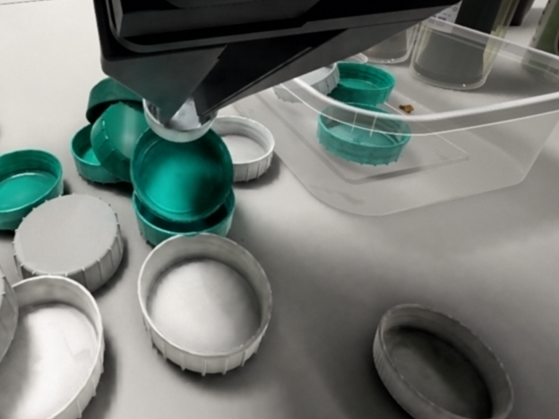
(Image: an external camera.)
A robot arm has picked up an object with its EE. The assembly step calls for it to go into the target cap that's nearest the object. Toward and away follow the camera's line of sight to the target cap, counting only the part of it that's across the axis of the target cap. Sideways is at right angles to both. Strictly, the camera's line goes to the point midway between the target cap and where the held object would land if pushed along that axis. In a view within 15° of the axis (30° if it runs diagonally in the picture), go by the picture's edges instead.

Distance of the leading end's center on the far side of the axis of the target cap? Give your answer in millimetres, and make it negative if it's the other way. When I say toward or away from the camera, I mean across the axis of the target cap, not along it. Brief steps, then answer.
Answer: Leading end at [178, 113], target cap at [182, 166]
Gap along the axis ≈ 10.7 mm
Pushed straight in, it lands at [174, 124]
Its miss has a component of 34.2 px farther from the camera
Scale that way ≈ 2.36 px/mm
Offset = 34.2 / 2.36 = 14.5 mm
Final answer: +14.5

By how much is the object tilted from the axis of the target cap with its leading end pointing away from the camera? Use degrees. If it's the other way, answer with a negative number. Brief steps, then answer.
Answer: Leading end at [178, 113]
10 mm back along its center line: [181, 98]
If it were straight, that would be at [182, 103]
The difference has a component of 3.6 px farther from the camera
At about 2.47 px/mm, that's 3.6 / 2.47 = 1.5 mm
Its tail end leans asin(1.5 / 10) = 9° that way, so its leading end points closer to the camera
Final answer: -9

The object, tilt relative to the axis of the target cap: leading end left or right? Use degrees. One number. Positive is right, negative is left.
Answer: +7
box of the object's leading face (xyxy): [144, 87, 212, 143]
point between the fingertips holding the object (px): [180, 103]
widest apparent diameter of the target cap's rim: 102 px
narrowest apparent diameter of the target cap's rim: 95 px
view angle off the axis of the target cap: 18°
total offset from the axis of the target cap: 17.6 mm
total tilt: 11°
